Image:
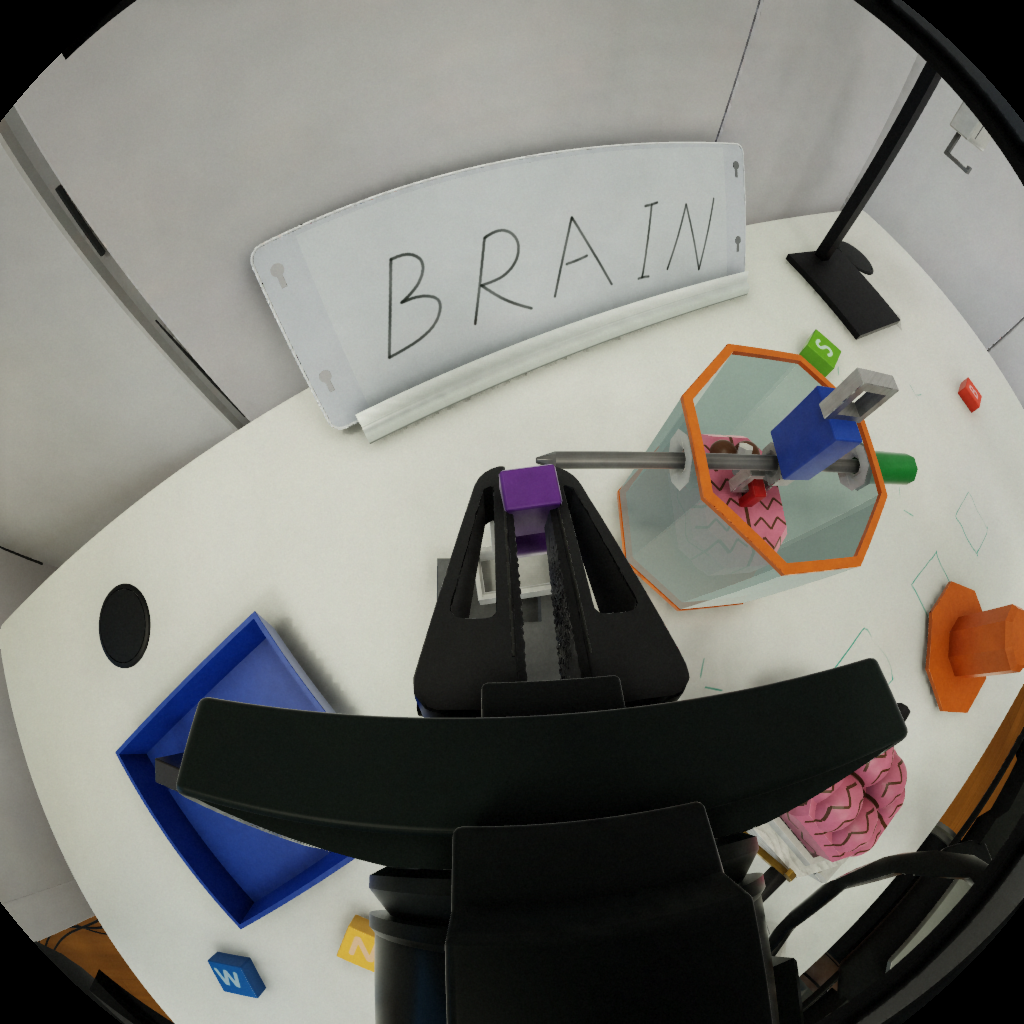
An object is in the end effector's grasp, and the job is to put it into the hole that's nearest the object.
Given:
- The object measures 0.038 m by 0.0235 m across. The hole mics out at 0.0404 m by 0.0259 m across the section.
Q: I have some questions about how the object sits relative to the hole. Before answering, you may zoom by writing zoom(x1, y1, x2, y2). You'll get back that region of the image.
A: zoom(450, 470, 650, 670)
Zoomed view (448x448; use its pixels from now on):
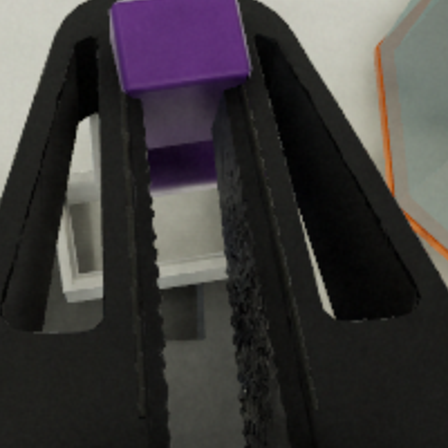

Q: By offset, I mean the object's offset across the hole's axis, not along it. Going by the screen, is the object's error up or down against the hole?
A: The error is up on the screen.

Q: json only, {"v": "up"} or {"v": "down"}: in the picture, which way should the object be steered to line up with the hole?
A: {"v": "down"}

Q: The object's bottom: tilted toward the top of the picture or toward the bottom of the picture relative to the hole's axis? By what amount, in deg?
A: down, 1 degree

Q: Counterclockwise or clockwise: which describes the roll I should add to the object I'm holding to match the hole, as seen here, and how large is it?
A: Clockwise, 7°.

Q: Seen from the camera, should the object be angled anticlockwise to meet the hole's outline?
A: No

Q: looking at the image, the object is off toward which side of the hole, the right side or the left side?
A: the right side

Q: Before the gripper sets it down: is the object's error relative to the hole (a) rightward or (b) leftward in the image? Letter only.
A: a

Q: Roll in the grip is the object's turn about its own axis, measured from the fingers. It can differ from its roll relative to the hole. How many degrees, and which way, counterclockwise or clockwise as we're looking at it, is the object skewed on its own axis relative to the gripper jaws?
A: 7 degrees counterclockwise

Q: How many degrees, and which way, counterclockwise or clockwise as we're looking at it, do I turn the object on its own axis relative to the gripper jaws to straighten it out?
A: 7 degrees clockwise
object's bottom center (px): (150, 235)
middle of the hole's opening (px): (108, 281)
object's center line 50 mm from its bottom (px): (159, 173)
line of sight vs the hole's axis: 8 degrees
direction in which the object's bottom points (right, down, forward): [-0.02, 0.34, 0.94]
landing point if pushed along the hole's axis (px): (149, 241)
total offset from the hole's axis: 12.4 mm
